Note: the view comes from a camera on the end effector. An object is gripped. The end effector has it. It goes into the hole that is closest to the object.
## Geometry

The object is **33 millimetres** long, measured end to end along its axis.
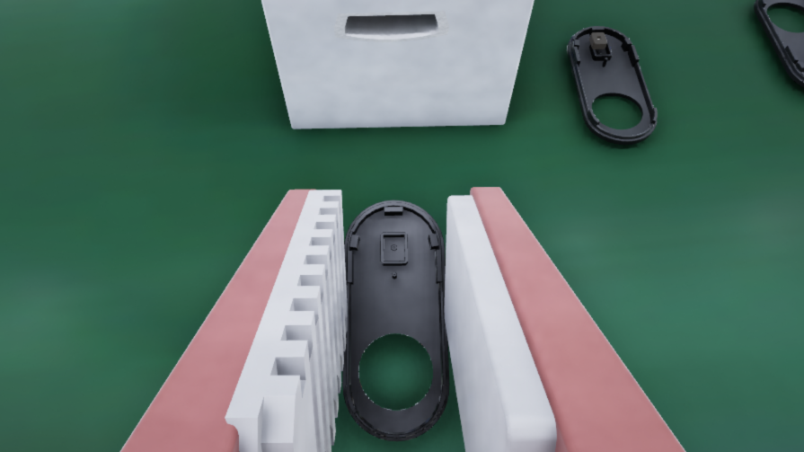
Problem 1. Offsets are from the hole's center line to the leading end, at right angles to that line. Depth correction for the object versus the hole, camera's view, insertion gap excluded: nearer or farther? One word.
nearer
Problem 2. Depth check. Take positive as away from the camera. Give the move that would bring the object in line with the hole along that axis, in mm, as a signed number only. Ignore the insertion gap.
-3
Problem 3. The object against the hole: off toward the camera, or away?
away
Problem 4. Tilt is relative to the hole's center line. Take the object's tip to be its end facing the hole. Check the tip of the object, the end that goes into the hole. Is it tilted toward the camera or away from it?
Toward the camera
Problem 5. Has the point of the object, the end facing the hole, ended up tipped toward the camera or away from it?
Toward the camera
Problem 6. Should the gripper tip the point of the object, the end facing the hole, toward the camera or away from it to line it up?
Away from it
